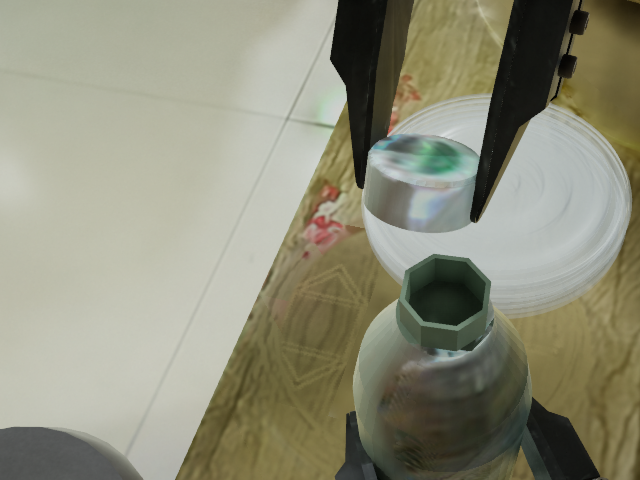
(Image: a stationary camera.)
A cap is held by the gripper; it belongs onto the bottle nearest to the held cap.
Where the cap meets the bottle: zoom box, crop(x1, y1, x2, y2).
crop(290, 130, 570, 410)
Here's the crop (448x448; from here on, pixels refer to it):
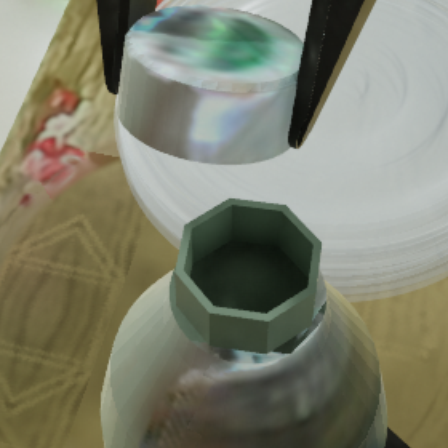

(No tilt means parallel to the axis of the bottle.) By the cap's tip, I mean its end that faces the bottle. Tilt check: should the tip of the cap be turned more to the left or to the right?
right

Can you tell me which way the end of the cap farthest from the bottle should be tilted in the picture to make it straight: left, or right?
Left

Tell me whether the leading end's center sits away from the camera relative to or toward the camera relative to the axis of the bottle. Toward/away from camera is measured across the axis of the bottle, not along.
away

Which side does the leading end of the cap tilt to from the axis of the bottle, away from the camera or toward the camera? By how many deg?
toward, 23.0 degrees

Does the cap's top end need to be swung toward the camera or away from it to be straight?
The top end needs to be swung toward the camera.

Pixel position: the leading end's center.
(206, 120)

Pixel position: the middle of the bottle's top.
(248, 257)

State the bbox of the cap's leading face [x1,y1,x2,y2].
[116, 78, 297, 168]

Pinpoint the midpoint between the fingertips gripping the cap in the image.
(207, 116)

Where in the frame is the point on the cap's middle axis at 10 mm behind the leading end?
(215, 66)

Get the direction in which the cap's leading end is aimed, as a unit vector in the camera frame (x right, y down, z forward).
[-0.08, 0.85, 0.51]

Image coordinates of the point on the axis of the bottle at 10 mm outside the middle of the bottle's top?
(249, 223)

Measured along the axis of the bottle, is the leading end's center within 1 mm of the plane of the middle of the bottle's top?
no

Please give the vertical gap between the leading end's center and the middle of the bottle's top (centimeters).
1.9 cm

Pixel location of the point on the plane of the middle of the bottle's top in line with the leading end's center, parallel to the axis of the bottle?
(207, 187)
